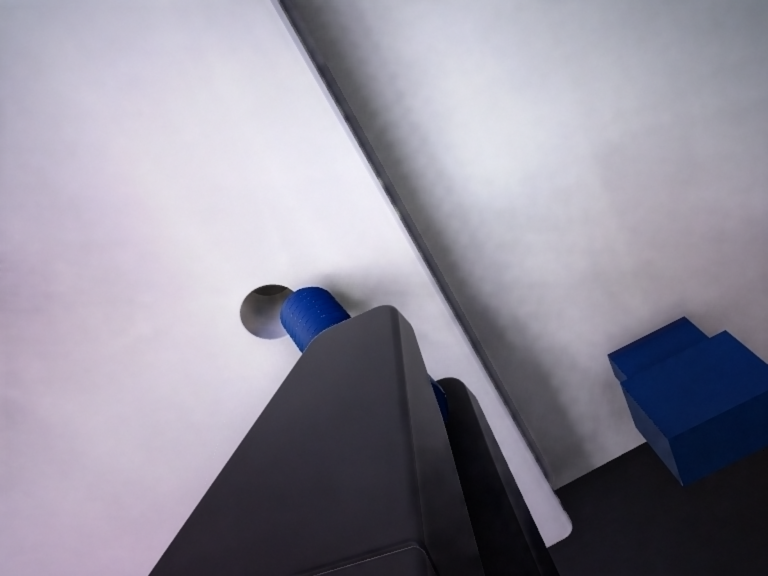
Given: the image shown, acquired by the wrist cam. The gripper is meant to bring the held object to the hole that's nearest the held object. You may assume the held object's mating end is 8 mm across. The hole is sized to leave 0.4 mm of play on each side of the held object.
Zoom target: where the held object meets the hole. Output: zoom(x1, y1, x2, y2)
zoom(200, 220, 390, 410)
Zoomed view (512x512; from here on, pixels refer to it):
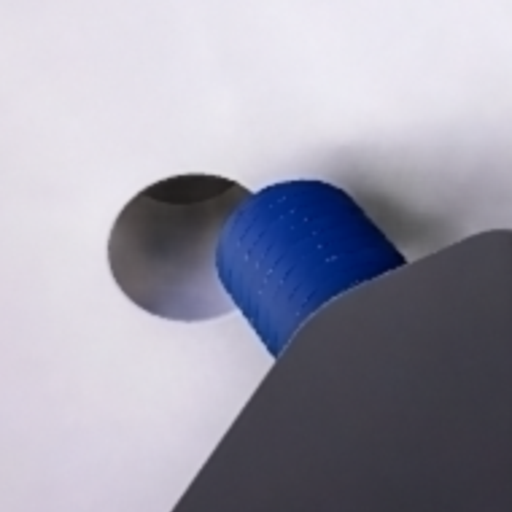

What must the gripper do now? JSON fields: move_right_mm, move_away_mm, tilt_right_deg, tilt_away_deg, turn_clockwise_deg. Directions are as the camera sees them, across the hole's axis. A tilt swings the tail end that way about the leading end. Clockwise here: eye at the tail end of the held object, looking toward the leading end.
{"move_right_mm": -4.9, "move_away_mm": 1.7, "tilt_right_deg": -15, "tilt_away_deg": -2, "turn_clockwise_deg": 0}
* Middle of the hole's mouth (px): x=194, y=250
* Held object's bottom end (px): x=288, y=242
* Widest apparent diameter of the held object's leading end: 157 px
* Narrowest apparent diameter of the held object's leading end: 126 px
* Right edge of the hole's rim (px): x=277, y=237
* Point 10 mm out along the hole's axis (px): x=205, y=348
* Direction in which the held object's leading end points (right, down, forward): [-0.45, -0.43, 0.79]
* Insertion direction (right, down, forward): [-0.19, -0.45, 0.87]
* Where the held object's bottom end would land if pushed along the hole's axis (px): x=281, y=210
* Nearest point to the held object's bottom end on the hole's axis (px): x=198, y=284
